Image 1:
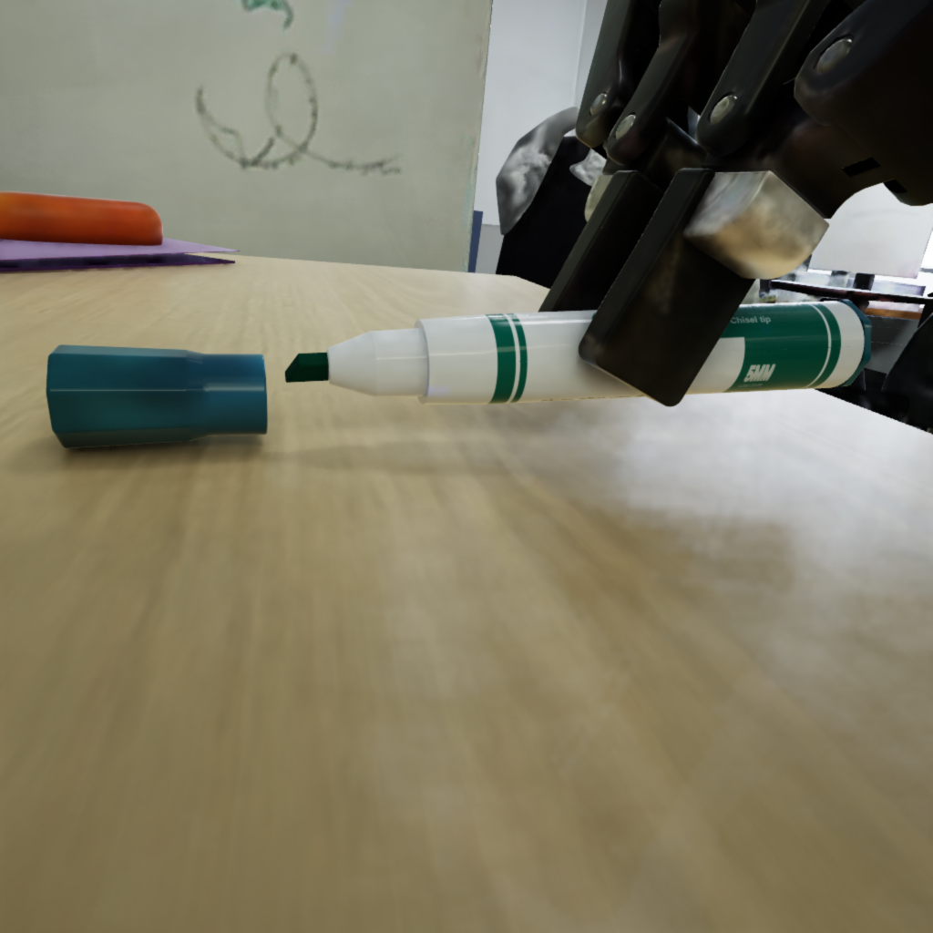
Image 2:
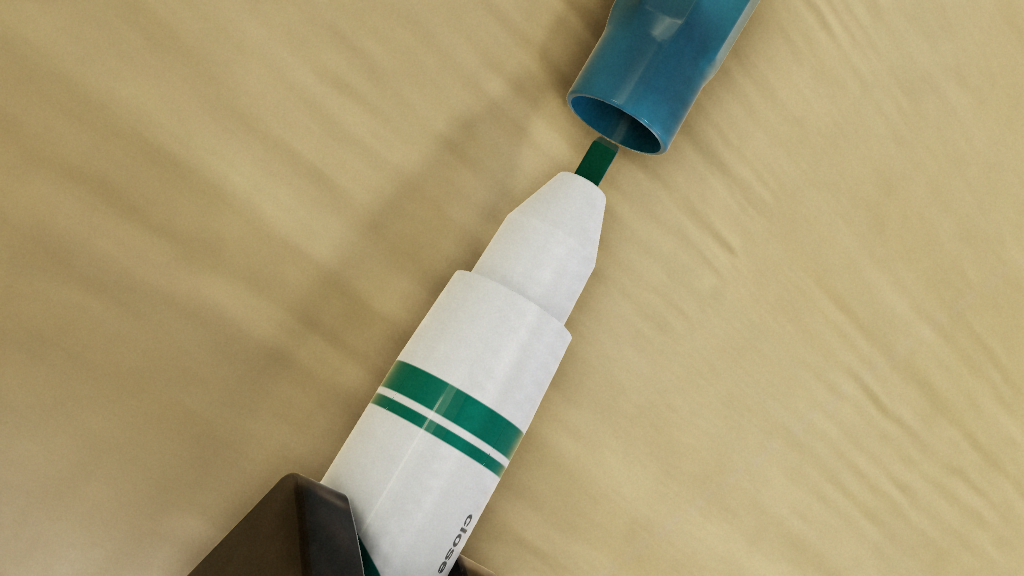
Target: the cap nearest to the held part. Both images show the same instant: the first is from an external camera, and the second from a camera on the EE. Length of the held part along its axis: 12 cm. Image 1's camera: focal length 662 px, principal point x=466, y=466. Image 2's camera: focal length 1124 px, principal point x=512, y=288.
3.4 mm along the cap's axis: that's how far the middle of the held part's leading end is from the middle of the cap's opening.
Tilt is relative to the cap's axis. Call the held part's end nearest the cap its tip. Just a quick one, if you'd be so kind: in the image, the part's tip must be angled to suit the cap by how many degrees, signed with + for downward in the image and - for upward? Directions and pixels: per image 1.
-2.5°

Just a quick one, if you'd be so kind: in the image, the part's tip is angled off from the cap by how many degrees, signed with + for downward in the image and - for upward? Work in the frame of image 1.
+2.5°

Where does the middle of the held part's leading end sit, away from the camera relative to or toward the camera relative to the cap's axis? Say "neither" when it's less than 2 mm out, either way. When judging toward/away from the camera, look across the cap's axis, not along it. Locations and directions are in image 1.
toward

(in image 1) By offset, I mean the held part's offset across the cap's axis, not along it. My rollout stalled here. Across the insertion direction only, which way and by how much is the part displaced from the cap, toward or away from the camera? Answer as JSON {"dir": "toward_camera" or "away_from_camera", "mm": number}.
{"dir": "toward_camera", "mm": 4.0}

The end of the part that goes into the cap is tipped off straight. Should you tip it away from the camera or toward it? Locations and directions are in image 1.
toward

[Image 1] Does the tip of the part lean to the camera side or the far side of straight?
It leans to the far side, by 3.2°.
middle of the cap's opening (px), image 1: x=265, y=394
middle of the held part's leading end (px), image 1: x=284, y=371
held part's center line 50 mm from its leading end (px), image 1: x=545, y=360
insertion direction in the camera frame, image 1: [-0.94, 0.05, -0.32]
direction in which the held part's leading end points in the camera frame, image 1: [-0.96, 0.08, -0.26]
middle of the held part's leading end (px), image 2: x=611, y=137
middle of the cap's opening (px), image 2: x=615, y=125
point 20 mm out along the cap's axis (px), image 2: x=538, y=259
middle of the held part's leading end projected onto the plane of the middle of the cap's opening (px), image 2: x=624, y=114
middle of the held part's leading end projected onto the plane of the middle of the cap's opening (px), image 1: x=265, y=371
